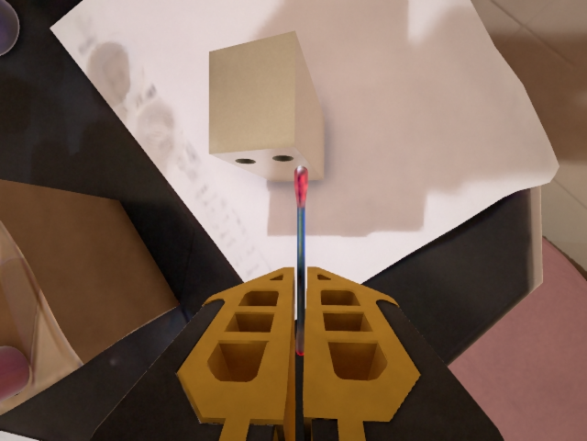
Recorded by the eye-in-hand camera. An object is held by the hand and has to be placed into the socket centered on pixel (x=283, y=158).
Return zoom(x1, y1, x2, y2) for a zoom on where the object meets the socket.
zoom(260, 140, 380, 260)
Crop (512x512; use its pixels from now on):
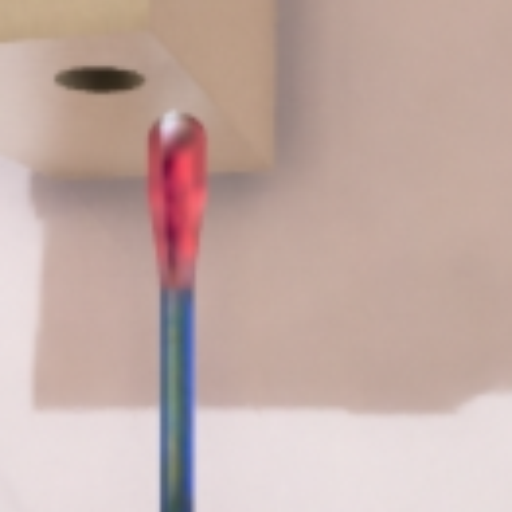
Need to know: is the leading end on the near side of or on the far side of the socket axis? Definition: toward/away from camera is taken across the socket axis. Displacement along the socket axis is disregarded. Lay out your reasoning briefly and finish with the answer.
Leading end at (176, 112), socket at (99, 80)
Gap along the axis ≈ 4.3 mm
Pushed straight in, it lands at (177, 68)
Its miss has a component of 12.2 px to the near side
Scale that way ≈ 2.73 px/mm
Offset = 12.2 / 2.73 = 4.5 mm
Answer: near side
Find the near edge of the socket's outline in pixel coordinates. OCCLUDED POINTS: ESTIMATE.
(98, 67)
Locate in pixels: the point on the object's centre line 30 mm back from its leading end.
(177, 411)
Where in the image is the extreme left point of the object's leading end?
(151, 112)
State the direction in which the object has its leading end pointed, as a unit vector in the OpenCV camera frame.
[0.00, -1.00, 0.00]
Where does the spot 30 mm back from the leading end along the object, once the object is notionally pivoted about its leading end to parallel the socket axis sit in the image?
(175, 411)
